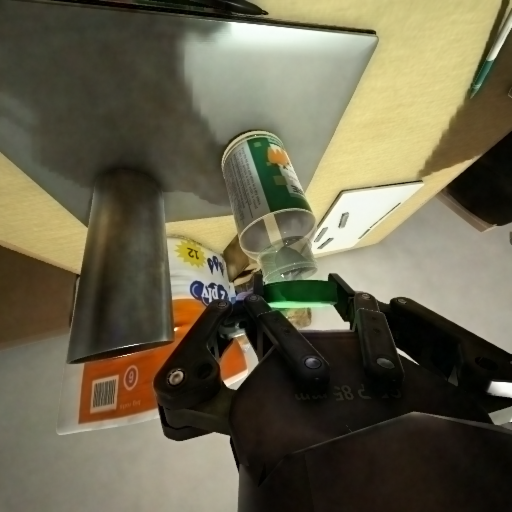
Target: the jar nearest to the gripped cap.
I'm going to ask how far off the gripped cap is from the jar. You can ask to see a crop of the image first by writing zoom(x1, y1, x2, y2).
zoom(210, 200, 360, 350)
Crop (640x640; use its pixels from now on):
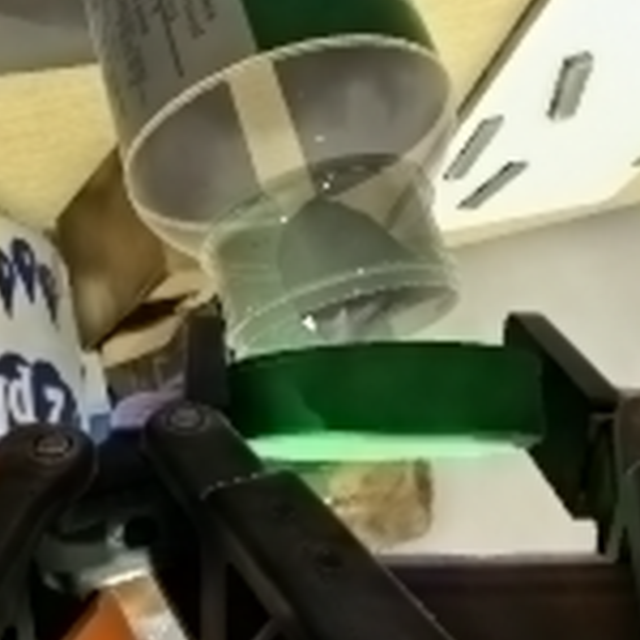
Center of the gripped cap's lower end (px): (371, 373)
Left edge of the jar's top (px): (238, 366)
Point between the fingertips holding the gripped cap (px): (358, 345)
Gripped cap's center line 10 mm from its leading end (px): (376, 427)
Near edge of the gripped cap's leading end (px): (361, 342)
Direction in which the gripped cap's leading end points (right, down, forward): [-0.01, -0.95, 0.32]
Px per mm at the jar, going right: 4.6
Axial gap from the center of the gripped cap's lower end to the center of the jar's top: 14.7 mm
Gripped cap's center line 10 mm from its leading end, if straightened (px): (389, 424)
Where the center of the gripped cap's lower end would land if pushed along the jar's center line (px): (347, 301)
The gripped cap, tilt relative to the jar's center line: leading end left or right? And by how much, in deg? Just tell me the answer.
14 deg right
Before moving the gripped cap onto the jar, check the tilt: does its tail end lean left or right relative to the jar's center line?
Left
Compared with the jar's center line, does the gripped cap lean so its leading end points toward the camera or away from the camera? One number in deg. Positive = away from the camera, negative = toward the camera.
-2
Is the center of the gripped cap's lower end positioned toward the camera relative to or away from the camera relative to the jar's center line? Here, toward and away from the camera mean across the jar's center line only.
Toward
